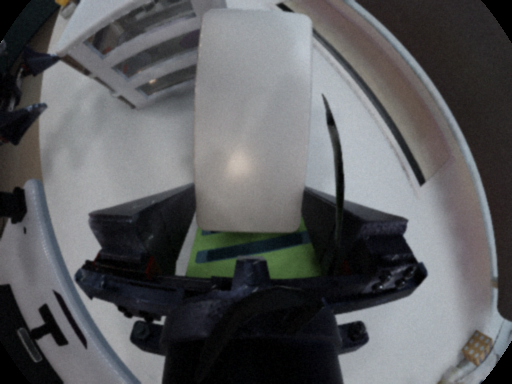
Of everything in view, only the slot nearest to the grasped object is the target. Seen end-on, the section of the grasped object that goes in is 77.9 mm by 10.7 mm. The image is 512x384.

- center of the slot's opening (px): (253, 248)
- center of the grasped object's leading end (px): (248, 230)
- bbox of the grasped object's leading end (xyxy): [200, 225, 295, 233]
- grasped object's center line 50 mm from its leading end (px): (250, 164)
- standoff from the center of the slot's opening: 16.1 mm
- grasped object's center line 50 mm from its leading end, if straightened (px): (231, 170)
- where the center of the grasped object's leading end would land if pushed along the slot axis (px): (252, 245)

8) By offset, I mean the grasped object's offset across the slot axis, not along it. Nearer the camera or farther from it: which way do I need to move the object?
Nearer the camera.

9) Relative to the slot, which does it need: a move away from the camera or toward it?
toward

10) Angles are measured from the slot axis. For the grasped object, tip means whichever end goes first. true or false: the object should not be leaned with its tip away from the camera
false

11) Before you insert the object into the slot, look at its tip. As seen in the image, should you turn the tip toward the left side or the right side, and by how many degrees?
The right side, 16 degrees

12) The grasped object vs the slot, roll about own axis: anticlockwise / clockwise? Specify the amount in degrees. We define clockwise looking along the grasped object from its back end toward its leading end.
clockwise, 1 deg

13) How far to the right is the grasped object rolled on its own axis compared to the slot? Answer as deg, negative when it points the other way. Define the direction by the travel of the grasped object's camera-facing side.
-1
